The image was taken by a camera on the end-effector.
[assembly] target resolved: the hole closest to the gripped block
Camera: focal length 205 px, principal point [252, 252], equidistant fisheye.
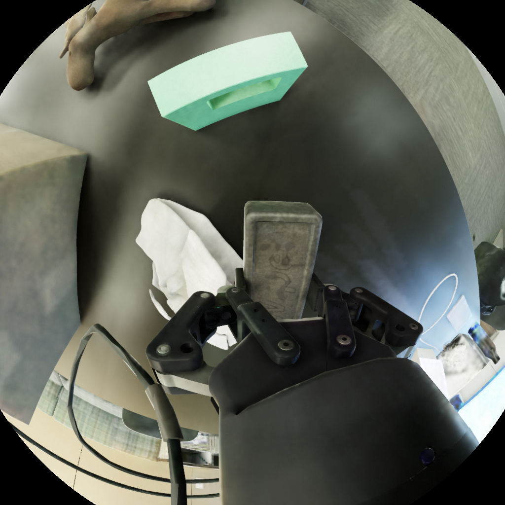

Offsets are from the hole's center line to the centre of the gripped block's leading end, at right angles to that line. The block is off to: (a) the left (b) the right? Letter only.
a
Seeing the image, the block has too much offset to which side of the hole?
The left
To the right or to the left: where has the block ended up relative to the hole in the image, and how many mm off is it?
To the left, 3 mm
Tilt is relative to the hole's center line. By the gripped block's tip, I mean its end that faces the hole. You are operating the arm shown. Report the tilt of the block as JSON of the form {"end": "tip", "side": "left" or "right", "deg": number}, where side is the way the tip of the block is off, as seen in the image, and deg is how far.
{"end": "tip", "side": "right", "deg": 22}
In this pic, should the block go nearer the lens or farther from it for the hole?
Farther
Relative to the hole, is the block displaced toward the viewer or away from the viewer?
Toward the viewer
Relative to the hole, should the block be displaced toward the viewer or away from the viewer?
Away from the viewer
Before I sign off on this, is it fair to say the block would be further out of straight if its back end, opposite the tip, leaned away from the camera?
No
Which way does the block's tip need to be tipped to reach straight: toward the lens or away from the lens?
Toward the lens, by 2°.
